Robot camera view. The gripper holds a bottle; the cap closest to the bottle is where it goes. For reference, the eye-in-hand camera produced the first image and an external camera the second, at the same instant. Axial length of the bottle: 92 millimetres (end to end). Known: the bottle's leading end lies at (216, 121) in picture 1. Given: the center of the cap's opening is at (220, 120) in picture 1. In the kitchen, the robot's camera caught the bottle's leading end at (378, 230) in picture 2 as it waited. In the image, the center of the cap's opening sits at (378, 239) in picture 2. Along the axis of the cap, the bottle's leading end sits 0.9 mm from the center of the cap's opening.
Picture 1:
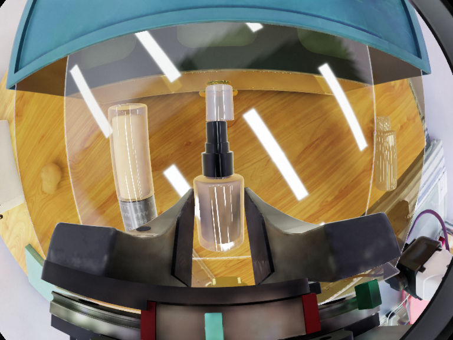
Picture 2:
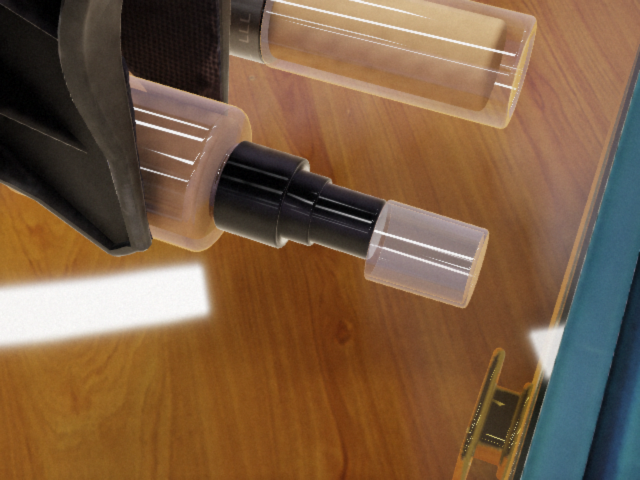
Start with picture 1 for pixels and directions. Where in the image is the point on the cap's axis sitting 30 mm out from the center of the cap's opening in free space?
(221, 162)

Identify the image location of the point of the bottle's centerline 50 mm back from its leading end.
(219, 190)

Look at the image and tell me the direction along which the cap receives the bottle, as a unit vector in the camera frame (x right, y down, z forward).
[-0.03, -0.98, -0.20]

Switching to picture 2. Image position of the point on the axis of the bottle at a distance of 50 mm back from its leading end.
(186, 170)

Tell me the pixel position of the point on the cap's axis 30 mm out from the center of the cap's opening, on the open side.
(260, 203)

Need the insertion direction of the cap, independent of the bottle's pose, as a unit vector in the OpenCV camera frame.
[0.93, 0.29, -0.22]

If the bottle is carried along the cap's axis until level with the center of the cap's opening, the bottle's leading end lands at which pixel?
(382, 231)

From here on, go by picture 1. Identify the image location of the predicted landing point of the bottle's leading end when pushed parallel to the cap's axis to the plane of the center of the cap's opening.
(216, 120)

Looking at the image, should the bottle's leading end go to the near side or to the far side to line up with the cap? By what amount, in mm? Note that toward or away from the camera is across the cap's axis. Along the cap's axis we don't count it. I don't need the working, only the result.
Near side, 0.3 mm

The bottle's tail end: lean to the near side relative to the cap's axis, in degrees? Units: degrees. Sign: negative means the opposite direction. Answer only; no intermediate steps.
1

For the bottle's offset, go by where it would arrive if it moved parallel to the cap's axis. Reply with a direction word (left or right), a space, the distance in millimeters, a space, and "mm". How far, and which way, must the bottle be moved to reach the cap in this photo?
right 2.7 mm

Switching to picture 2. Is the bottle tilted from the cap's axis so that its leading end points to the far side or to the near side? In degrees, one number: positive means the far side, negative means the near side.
1
